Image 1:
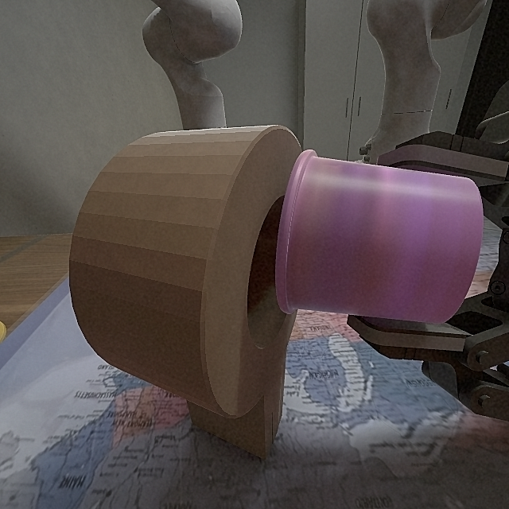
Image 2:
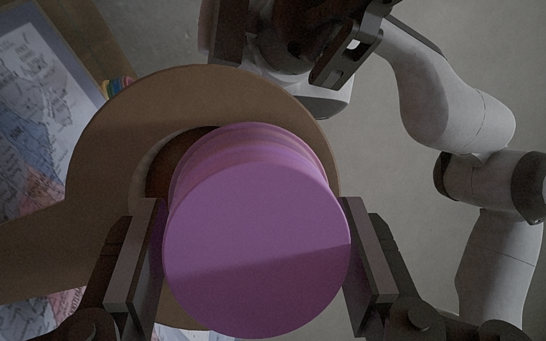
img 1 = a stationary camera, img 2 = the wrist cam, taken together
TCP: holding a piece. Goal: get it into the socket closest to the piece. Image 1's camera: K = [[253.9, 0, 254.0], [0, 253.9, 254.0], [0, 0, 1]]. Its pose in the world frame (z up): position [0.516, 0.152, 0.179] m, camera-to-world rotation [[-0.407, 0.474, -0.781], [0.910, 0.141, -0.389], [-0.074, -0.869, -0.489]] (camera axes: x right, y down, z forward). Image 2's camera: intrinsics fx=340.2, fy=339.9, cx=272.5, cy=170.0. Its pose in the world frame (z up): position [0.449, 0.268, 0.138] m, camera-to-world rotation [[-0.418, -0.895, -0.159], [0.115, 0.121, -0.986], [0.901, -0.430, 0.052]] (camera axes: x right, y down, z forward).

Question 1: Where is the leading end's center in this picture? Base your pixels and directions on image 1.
[298, 234]
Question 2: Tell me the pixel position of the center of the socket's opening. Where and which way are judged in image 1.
[279, 271]
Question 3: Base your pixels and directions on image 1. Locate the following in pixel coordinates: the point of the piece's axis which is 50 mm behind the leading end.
[432, 250]
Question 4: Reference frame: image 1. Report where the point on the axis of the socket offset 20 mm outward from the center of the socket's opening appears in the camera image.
[324, 279]
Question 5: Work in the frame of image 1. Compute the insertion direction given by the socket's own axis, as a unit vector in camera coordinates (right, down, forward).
[-0.91, -0.14, 0.39]
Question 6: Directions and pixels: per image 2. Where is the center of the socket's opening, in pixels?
[209, 203]
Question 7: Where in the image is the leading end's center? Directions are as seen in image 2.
[250, 201]
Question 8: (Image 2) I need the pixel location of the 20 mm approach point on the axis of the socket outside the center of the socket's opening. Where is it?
[205, 215]
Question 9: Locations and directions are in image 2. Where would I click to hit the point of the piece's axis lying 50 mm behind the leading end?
[258, 249]
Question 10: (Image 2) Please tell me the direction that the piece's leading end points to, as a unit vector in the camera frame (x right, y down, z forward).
[-0.11, -0.18, 0.98]
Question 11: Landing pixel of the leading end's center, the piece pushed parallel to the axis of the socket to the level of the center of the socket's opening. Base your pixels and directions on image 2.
[250, 198]
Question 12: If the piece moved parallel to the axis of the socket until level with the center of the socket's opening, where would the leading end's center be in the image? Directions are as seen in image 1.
[283, 232]
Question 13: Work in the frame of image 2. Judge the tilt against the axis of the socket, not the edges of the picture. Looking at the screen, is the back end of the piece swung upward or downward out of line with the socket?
downward
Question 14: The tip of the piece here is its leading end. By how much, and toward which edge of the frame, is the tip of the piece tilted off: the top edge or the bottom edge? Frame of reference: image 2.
3° toward the top edge
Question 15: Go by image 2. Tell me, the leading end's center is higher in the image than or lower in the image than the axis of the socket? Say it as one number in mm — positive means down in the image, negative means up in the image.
-1.9
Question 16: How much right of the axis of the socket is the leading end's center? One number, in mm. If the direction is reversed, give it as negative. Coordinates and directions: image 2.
18.0
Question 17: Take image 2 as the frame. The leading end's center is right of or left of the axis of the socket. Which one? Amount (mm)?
Right, 18.0 mm
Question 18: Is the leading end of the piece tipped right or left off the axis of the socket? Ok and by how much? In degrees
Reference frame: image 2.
Right, 1°
